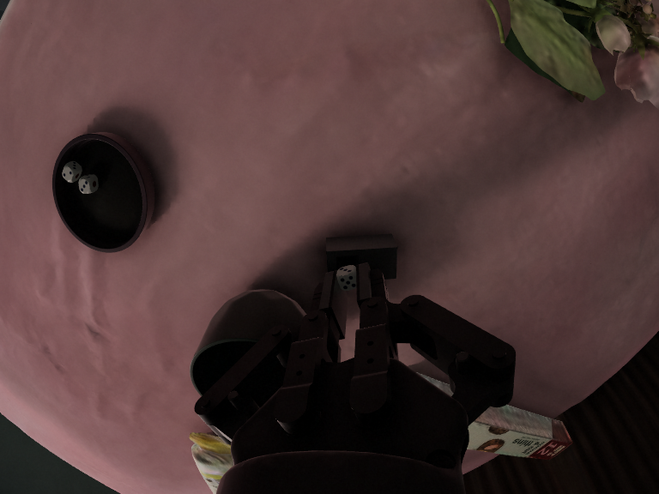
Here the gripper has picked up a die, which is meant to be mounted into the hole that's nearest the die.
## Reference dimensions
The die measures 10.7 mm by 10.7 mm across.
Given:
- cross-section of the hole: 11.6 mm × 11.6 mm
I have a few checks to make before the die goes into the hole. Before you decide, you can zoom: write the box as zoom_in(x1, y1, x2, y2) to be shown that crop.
zoom_in(290, 210, 390, 310)
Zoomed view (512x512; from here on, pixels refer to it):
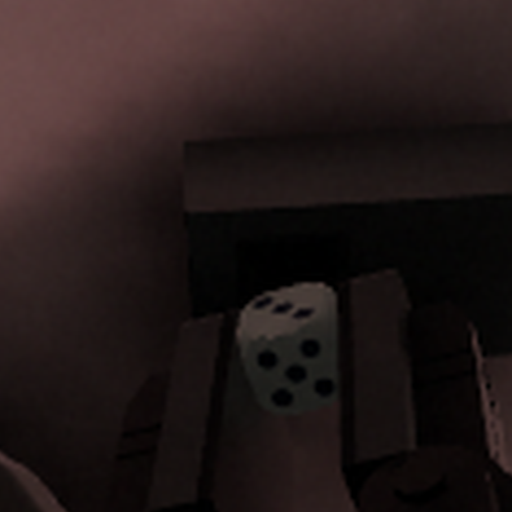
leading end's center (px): (299, 324)
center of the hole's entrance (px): (294, 285)
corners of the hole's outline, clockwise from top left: (243, 245), (342, 239), (344, 325), (247, 331)
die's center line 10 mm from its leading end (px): (296, 370)
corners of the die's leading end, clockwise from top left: (240, 297), (330, 272), (358, 351), (270, 375)
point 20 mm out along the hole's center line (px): (308, 377)
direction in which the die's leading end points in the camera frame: [0.09, -0.42, 0.90]
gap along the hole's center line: 9 mm
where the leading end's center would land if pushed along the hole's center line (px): (294, 287)

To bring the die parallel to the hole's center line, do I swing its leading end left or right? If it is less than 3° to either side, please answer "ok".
left

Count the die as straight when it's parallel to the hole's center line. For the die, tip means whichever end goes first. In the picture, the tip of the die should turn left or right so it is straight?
left

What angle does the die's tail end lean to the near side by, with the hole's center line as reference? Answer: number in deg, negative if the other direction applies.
2

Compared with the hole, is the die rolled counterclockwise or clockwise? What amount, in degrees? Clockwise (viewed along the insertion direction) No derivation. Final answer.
counterclockwise, 17°

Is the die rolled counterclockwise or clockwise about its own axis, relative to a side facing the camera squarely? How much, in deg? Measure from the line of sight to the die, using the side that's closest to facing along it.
counterclockwise, 22°
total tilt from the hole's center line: 7°
